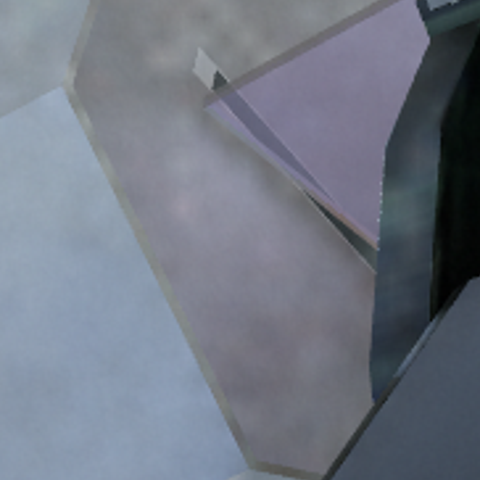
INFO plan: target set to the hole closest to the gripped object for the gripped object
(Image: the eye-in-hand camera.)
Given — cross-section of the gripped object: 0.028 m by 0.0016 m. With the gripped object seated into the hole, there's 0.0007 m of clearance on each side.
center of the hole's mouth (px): [304, 179]
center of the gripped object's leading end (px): [299, 180]
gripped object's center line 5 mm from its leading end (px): [340, 159]
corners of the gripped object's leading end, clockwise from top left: [204, 95], [389, 247], [389, 260], [203, 108]
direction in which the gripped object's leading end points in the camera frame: [-0.82, 0.47, 0.32]
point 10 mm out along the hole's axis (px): [388, 138]
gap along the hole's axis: 1.8 mm
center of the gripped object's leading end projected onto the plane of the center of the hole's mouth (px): [285, 188]
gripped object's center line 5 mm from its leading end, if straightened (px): [342, 159]
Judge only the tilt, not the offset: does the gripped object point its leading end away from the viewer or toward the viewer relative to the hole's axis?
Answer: away
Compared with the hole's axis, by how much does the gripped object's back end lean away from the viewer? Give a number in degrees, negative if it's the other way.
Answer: -3.1
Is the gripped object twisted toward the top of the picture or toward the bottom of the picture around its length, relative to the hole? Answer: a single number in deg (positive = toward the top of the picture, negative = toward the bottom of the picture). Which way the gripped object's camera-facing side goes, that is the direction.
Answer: -8.9
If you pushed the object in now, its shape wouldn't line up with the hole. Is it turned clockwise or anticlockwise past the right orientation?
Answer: It's turned anticlockwise past it.
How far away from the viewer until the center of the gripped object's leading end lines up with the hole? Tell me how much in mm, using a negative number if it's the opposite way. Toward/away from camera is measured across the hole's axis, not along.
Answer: 4.3
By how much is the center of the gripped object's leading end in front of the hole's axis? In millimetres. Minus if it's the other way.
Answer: 4.3
